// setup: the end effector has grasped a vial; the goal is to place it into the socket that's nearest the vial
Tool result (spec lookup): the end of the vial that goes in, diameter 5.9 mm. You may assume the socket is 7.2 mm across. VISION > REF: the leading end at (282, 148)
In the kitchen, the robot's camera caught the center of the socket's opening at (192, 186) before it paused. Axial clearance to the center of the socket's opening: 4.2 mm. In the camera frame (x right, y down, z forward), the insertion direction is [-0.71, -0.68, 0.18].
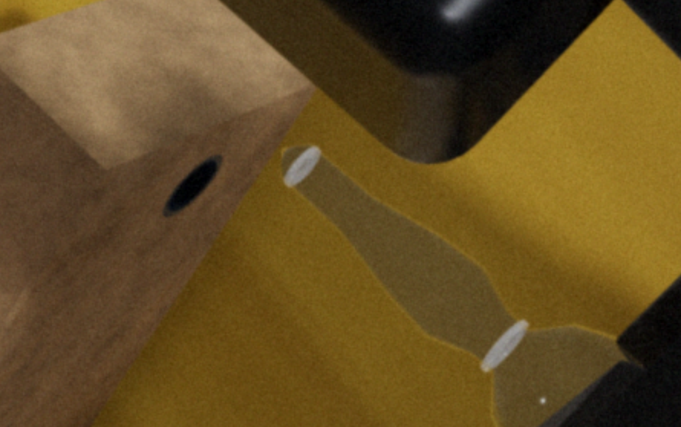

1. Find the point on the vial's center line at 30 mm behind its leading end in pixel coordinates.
(490, 333)
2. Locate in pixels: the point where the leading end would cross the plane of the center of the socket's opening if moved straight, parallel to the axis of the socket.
(254, 122)
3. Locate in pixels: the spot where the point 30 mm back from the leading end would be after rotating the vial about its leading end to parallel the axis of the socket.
(484, 340)
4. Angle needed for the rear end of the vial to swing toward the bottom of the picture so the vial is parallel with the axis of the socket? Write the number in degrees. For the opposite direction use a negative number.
1.8
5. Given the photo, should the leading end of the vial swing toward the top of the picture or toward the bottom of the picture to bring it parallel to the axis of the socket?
Up
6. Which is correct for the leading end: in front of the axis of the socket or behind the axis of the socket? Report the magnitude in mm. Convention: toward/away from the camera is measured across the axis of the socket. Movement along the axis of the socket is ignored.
Behind, 0.4 mm
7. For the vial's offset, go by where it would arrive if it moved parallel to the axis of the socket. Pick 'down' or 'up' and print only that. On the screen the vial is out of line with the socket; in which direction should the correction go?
down
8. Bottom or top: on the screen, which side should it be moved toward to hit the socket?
bottom
